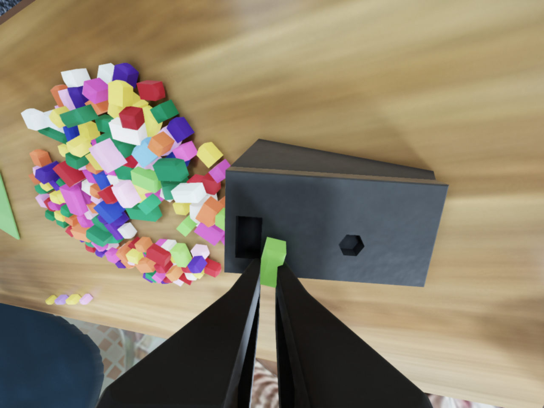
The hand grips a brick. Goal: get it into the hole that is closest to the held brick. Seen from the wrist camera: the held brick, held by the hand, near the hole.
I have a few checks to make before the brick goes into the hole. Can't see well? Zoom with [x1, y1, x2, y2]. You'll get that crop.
[210, 160, 350, 300]
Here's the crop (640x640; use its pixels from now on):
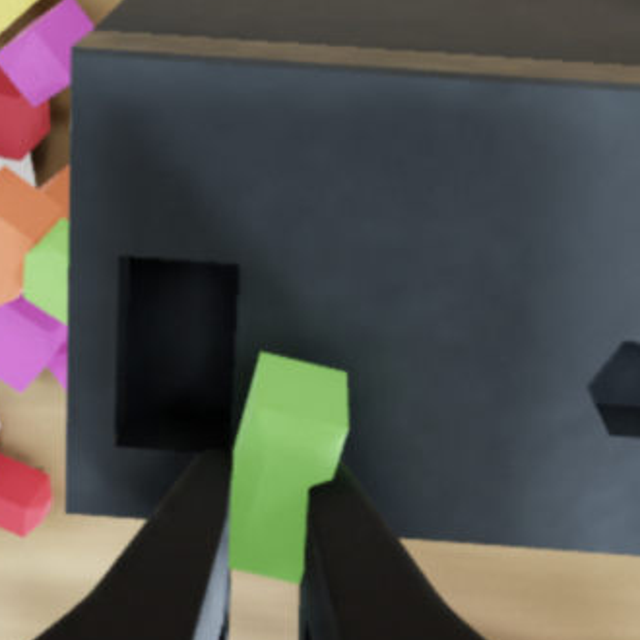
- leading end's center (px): [281, 437]
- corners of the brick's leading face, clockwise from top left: [260, 351], [347, 372], [302, 518], [219, 499]
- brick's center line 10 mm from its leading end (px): [277, 501]
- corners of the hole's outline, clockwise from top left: [119, 255], [239, 264], [229, 454], [114, 446]
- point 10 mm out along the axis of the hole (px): [160, 404]
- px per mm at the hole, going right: 10.8
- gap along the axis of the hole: 0.28 cm
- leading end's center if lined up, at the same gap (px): [171, 369]
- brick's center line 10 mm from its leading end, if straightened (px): [277, 492]
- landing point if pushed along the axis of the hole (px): [283, 423]

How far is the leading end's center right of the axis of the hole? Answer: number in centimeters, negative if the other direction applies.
1.10

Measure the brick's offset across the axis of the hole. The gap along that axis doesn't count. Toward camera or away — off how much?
4.6 mm away from the camera.

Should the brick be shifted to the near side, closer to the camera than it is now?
Yes

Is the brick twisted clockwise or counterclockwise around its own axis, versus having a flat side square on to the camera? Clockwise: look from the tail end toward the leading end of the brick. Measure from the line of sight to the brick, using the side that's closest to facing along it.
clockwise

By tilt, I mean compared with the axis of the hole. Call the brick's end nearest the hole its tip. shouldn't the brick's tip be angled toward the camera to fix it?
no

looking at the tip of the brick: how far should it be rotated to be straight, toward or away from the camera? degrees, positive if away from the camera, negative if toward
+5°

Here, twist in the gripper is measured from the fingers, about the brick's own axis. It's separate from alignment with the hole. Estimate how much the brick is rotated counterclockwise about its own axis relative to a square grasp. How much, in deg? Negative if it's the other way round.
-12

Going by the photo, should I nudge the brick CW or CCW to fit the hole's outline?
Nudge it 11° CCW.

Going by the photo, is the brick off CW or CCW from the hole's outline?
It's off 11° CW.
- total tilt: 5 deg
